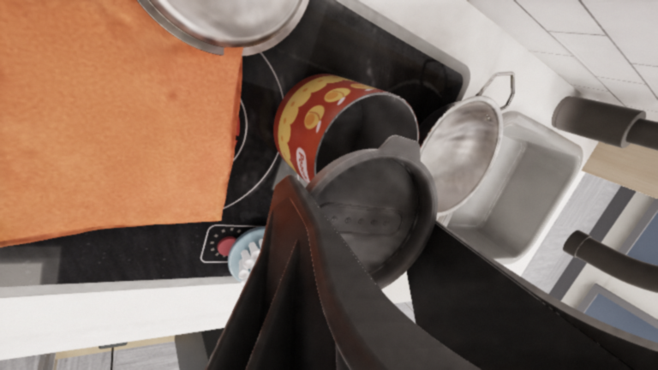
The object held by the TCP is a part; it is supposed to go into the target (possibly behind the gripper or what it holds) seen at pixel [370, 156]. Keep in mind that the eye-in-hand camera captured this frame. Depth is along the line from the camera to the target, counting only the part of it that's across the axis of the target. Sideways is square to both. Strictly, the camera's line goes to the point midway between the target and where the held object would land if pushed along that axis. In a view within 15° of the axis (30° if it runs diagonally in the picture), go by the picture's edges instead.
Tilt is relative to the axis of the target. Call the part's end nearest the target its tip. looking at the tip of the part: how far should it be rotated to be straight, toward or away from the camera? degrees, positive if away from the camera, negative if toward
-6.9°
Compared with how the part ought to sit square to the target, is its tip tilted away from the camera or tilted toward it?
Away from the camera
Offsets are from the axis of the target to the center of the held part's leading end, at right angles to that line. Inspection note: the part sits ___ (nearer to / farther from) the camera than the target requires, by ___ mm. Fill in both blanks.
Nearer to, 13.3 mm
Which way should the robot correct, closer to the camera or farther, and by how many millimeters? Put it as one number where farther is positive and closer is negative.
+13.3 mm
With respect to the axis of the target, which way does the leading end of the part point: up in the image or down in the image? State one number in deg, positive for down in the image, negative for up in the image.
0.7
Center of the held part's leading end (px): (359, 219)
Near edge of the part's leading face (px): (305, 185)
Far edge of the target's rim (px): (400, 182)
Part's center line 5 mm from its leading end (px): (365, 225)
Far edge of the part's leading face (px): (401, 246)
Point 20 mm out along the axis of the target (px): (396, 172)
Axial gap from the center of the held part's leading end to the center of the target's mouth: 31.3 mm
